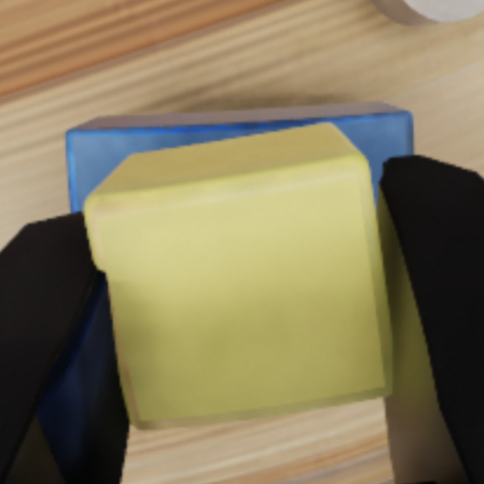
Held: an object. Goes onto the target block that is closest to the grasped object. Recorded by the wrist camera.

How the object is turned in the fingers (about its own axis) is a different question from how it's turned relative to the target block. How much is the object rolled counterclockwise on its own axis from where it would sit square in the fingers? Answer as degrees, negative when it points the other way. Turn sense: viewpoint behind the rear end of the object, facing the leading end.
+7

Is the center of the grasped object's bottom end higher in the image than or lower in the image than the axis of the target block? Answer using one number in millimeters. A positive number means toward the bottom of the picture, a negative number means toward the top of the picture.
+0.4

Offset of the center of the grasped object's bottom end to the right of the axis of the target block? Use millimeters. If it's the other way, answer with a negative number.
+0.4

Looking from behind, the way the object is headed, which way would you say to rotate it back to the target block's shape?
Clockwise.

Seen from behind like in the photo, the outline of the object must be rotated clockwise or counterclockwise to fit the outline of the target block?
clockwise
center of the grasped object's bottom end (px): (246, 234)
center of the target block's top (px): (242, 205)
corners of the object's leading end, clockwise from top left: (126, 153), (333, 119), (361, 305), (161, 336)
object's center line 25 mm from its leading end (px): (244, 294)
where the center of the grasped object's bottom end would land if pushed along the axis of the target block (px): (245, 207)
